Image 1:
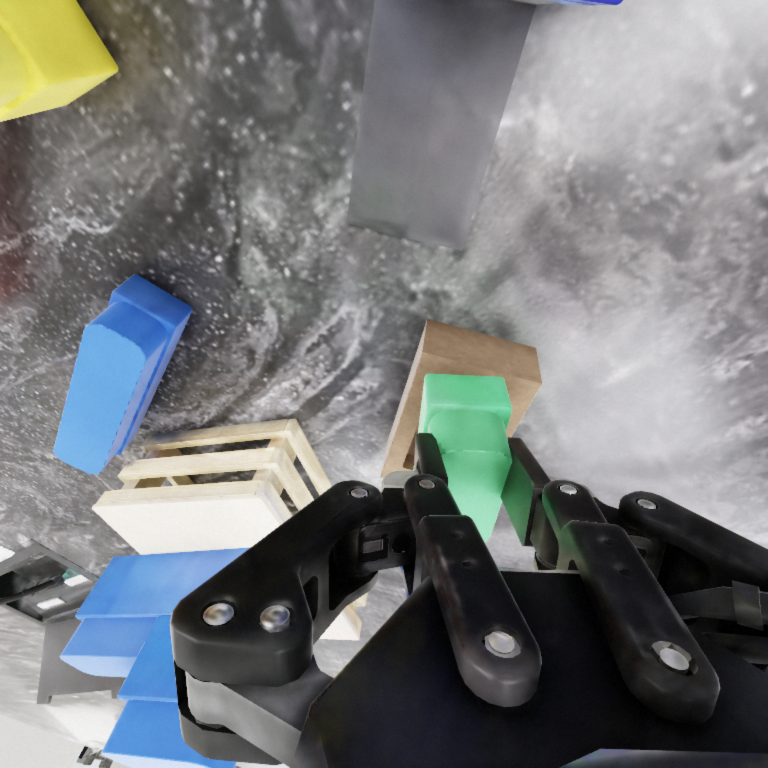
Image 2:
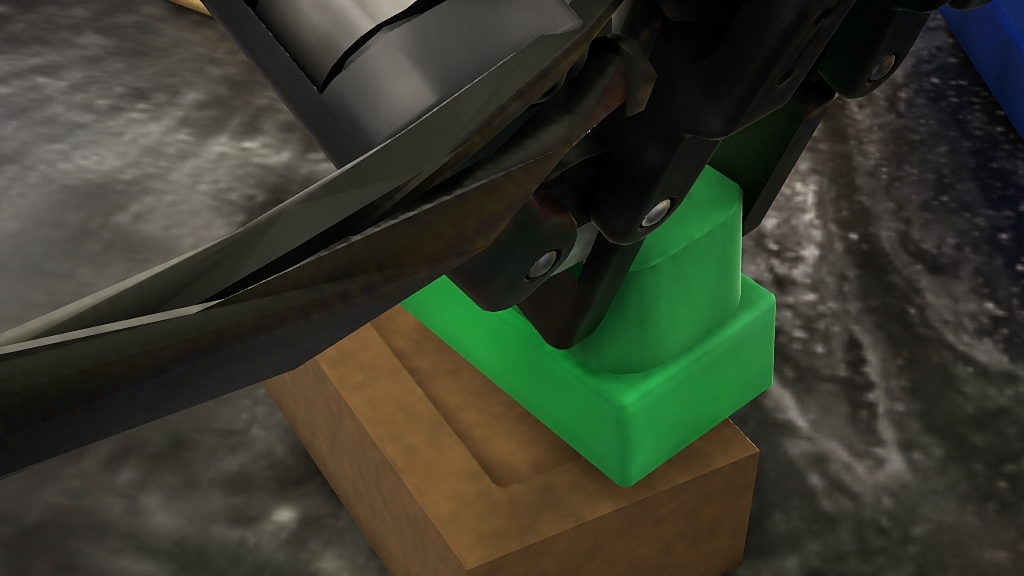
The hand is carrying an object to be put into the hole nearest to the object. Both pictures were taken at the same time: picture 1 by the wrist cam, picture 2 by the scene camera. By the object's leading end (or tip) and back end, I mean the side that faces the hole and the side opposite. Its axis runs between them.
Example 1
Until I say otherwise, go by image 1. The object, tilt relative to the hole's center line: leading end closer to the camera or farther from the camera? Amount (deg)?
closer, 1°
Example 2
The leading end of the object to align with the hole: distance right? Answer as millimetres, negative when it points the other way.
-2.3
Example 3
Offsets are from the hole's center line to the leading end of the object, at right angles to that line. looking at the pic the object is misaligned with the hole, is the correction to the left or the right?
to the left
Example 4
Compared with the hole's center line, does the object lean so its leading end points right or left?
left
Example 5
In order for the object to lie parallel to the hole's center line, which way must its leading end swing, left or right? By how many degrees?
right, 7°
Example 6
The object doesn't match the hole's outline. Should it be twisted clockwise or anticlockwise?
clockwise
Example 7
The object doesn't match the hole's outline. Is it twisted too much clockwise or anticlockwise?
anticlockwise
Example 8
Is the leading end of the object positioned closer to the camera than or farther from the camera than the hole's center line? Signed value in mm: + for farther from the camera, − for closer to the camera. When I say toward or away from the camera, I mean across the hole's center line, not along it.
-19.1
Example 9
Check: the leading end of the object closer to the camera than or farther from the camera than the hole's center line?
closer
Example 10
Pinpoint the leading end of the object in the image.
(454, 430)
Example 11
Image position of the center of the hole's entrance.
(448, 435)
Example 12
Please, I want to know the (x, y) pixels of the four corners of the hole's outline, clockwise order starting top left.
(435, 378), (505, 397), (460, 482), (401, 467)
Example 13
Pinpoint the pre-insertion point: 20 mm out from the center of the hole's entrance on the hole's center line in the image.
(446, 466)
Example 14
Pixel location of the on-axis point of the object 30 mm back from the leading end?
(460, 486)
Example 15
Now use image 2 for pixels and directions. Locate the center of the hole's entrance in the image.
(489, 339)
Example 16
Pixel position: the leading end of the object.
(563, 329)
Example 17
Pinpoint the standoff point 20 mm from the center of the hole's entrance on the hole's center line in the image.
(491, 247)
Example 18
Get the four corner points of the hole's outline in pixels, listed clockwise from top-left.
(325, 265), (482, 216), (671, 422), (498, 489)
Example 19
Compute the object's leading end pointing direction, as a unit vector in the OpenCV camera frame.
[0.08, 0.73, 0.68]
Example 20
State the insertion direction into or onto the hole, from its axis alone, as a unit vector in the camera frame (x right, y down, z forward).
[-0.02, 0.78, 0.63]
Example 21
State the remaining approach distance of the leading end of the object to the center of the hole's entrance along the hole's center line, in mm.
15.5 mm
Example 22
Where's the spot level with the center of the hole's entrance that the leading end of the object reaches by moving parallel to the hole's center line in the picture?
(559, 400)
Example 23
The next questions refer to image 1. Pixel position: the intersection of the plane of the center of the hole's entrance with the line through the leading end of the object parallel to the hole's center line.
(455, 407)
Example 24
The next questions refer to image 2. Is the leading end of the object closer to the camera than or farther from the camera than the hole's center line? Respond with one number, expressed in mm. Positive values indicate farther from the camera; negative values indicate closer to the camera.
-14.8
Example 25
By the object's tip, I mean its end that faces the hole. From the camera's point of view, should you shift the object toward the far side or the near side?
The far side
